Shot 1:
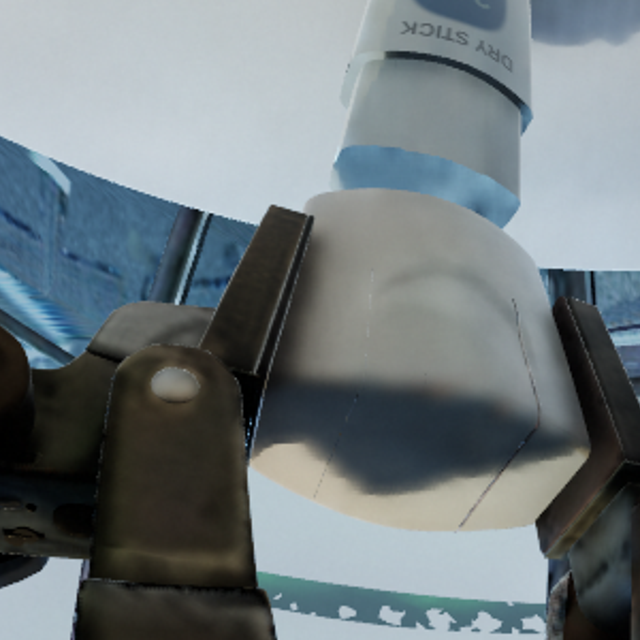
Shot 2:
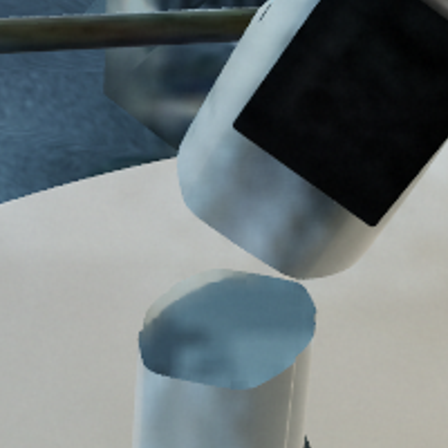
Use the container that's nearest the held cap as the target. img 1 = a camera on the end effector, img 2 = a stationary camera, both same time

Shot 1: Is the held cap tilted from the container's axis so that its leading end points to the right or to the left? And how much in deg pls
left, 4°
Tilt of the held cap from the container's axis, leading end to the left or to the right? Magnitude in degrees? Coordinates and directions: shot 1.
left, 4°
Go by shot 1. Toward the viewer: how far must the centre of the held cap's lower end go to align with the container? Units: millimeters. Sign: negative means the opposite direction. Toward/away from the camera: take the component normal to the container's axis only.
-5.0
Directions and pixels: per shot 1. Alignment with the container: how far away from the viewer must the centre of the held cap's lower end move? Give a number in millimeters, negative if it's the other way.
5.0
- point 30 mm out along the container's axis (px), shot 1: (406, 325)
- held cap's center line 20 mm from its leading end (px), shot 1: (413, 339)
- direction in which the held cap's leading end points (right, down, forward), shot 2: [-0.48, 0.72, 0.49]
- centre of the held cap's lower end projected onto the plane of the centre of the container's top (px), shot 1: (425, 180)
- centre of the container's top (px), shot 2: (230, 321)
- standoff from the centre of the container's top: 20.9 mm
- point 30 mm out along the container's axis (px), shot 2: (246, 130)
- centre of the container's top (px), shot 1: (423, 195)
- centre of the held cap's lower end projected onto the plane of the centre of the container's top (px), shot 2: (263, 323)
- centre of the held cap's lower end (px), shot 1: (413, 268)
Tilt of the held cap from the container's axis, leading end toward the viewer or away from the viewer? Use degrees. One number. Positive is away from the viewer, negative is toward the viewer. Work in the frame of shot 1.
26
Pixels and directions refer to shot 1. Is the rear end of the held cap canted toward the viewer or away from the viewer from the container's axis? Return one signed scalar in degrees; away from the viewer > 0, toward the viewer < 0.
-26
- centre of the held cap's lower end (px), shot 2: (276, 193)
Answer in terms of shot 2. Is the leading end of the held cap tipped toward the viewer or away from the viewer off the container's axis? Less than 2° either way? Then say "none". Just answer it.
away
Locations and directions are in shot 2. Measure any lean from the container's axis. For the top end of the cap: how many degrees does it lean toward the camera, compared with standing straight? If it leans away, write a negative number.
+3°
